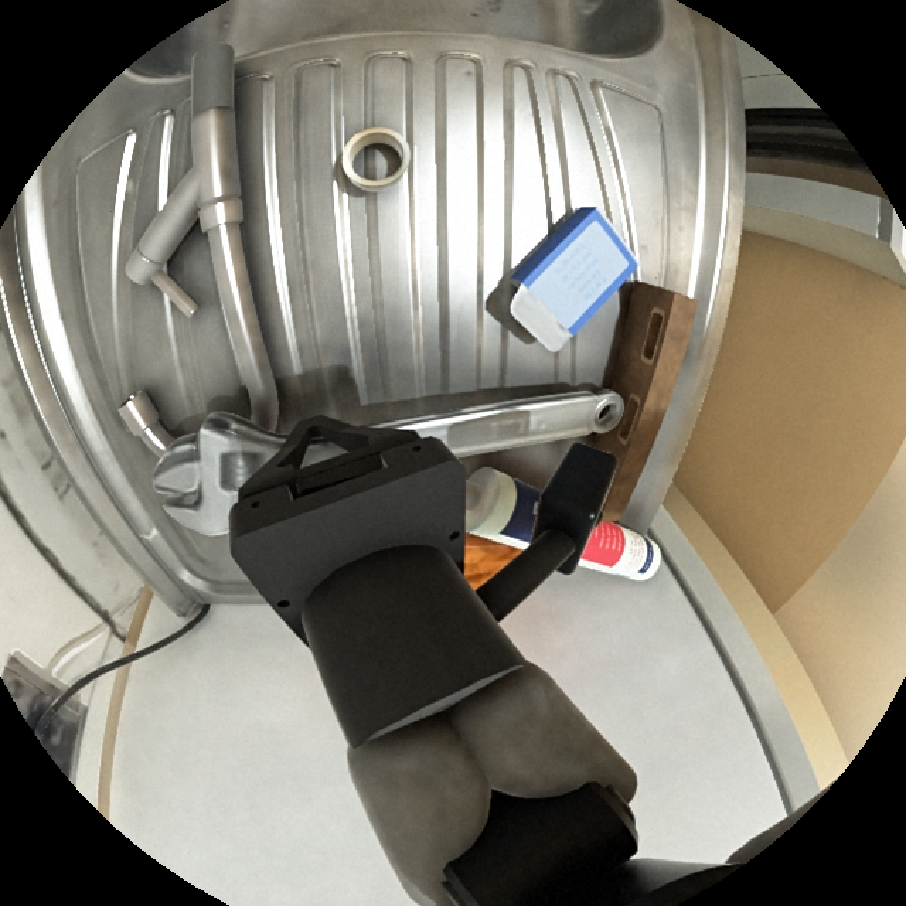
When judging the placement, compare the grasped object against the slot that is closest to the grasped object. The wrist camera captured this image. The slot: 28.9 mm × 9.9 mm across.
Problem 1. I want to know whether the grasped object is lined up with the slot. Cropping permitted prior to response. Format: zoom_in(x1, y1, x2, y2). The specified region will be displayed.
zoom_in(490, 330, 690, 530)
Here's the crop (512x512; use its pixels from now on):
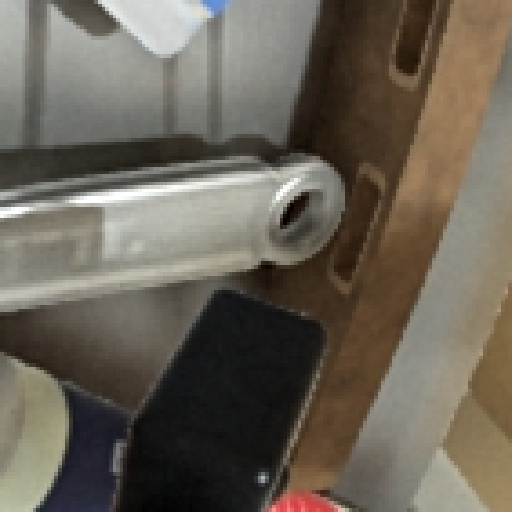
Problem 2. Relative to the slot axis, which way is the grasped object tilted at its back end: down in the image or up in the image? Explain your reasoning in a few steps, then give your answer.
Leading end at (336, 203)
50 mm back along its center line: (176, 228)
If it were straight, that would be at (171, 203)
The difference has a component of 24.5 px down in the image
At about 4.24 px/mm, that's 24.5 / 4.24 = 5.8 mm
Its back end leans asin(5.8 / 50) = 7° that way, so its leading end points up in the image
Final answer: Down
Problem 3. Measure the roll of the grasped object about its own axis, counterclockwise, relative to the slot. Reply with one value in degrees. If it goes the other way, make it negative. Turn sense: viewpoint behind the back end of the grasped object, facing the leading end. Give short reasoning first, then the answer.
Across its leading end, its midline runs from (330, 224) to (341, 181)
Matched to the slot, that would run from (331, 224) to (341, 181)
So it's rolled about 1° clockwise
Final answer: -1
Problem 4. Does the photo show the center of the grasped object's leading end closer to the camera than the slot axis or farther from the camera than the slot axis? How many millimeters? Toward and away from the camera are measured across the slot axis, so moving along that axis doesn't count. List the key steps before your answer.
Leading end at (336, 203), slot at (355, 229)
Gap along the axis ≈ 1.9 mm
Pushed straight in, it lands at (341, 203)
Its miss has a component of 13.4 px farther from the camera
Scale that way ≈ 2.33 px/mm
Offset = 13.4 / 2.33 = 5.8 mm
Final answer: 5.8 mm farther
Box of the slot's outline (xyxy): [332, 175, 380, 281]
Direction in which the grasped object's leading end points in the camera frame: [0.97, -0.17, 0.19]
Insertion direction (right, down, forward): [0.98, -0.06, 0.18]
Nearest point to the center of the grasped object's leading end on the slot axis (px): (350, 229)
